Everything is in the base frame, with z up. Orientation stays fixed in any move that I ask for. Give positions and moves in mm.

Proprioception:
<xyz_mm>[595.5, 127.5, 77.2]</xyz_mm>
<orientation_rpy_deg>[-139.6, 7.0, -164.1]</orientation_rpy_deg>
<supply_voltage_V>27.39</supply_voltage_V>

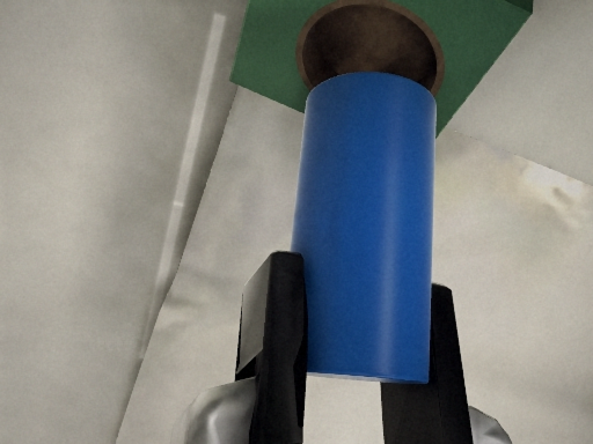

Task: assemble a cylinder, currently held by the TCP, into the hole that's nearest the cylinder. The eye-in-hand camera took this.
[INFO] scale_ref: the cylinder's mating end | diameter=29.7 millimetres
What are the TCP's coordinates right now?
[595.5, 127.5, 77.2]
